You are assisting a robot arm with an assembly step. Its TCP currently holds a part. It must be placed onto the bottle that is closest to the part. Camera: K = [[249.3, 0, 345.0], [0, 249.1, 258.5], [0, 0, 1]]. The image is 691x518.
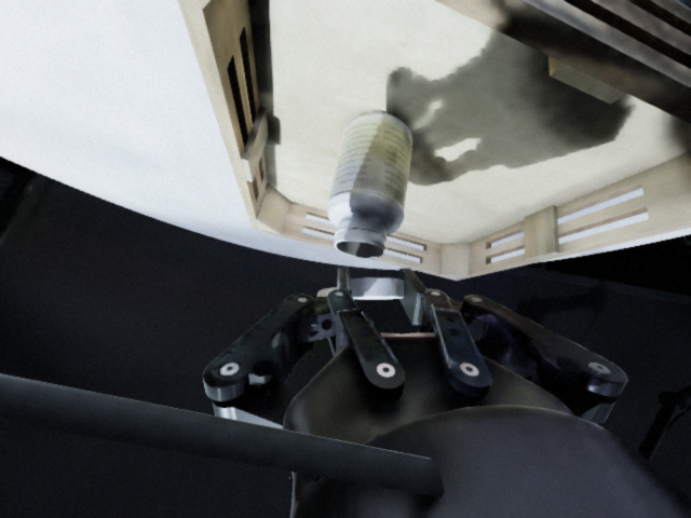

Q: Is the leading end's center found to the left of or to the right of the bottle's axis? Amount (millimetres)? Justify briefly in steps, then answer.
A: Leading end at (373, 281), bottle at (358, 249)
Gap along the axis ≈ 19.5 mm
Pushed straight on, it lands at (378, 254)
Its miss has a component of 20.2 px right
Scale that way ≈ 1.44 px/mm
Offset = 20.2 / 1.44 = 14.0 mm
So: 14.0 mm right
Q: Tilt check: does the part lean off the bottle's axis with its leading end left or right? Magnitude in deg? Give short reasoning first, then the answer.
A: Leading end at (373, 281)
10 mm back along its center line: (374, 296)
If it were straight, that would be at (371, 295)
The difference has a component of 2.6 px right
At about 1.5 px/mm, that's 2.6 / 1.5 = 1.7 mm
Its rear end leans asin(1.7 / 10) = 10° that way, so its leading end points left
So: 10° left
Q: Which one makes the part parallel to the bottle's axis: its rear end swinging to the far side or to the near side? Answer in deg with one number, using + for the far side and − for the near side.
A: -5
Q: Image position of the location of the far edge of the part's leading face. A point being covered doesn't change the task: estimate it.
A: (371, 284)
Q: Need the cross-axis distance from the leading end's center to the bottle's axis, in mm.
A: 14.4
